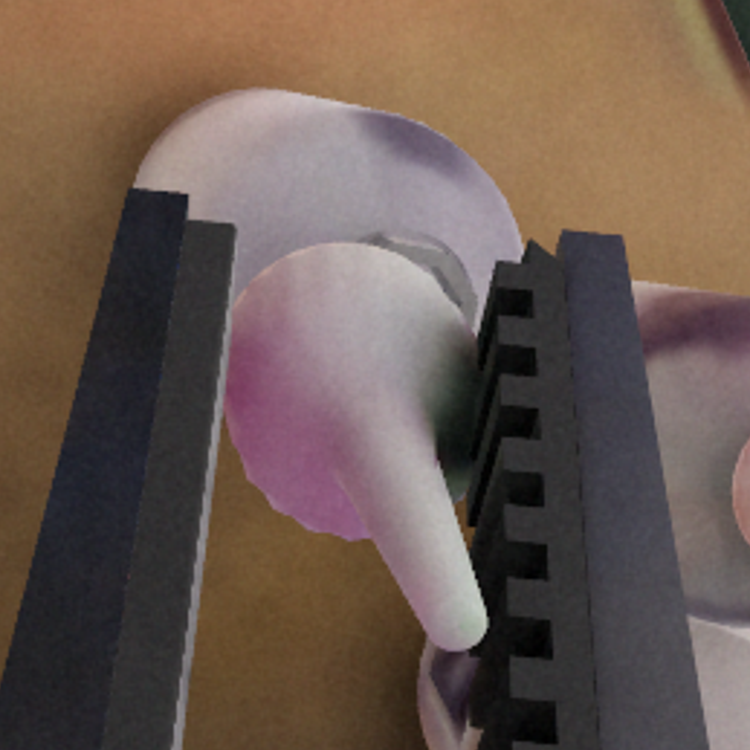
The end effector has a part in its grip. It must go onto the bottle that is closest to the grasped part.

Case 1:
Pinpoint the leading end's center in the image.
(338,358)
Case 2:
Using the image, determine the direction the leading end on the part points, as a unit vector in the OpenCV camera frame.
[-0.10, -0.21, 0.97]
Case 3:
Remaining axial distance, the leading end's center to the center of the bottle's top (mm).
Unclear from nearly end-on: probably 22 to 36 mm. A side view would help.
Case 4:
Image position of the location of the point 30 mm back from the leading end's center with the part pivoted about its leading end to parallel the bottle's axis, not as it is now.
(430,478)
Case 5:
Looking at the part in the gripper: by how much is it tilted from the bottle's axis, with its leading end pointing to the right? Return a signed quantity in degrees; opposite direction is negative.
0.1
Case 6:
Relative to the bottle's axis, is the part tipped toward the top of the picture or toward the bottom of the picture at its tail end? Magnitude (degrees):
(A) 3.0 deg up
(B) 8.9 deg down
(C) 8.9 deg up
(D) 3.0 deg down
B
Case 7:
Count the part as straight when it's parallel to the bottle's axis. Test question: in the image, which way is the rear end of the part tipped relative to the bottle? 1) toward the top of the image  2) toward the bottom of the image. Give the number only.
2
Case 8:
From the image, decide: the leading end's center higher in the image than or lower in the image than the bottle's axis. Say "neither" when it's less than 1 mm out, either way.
Higher
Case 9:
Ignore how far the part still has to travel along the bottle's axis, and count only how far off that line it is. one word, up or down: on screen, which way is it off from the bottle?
up
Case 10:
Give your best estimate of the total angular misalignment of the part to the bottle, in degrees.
8.9 deg
